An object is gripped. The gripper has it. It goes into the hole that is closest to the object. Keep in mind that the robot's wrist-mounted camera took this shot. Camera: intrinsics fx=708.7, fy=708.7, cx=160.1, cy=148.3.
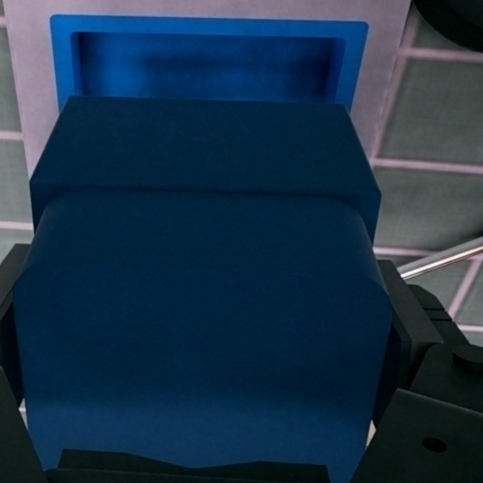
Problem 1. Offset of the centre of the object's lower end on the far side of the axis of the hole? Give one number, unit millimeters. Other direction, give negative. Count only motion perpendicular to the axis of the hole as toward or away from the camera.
7.5

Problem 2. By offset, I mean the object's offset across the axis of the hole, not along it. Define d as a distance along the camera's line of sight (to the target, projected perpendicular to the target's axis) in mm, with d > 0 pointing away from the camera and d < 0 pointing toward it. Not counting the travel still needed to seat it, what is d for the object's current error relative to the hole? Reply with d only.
7.5

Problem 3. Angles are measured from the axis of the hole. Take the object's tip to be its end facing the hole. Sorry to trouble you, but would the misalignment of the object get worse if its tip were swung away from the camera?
Yes

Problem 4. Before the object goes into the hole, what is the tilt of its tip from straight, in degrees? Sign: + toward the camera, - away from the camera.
-12°

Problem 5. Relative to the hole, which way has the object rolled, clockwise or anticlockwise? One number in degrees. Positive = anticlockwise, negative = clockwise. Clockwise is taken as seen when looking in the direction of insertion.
1

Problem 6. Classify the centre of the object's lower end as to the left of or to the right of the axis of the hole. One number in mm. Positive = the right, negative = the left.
-0.5

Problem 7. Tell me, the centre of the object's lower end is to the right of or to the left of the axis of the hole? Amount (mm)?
0.5 mm left

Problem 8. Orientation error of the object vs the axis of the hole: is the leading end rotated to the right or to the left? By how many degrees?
1° right
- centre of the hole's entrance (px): (201, 142)
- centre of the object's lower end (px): (200, 217)
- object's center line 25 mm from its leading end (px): (199, 280)
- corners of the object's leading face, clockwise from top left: (66, 94), (347, 103), (317, 322), (79, 311)
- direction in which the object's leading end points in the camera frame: [0.07, -0.46, 0.88]

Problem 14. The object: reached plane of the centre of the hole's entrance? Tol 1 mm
no
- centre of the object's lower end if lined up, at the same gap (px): (202, 194)
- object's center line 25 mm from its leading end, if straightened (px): (202, 298)
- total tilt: 12°
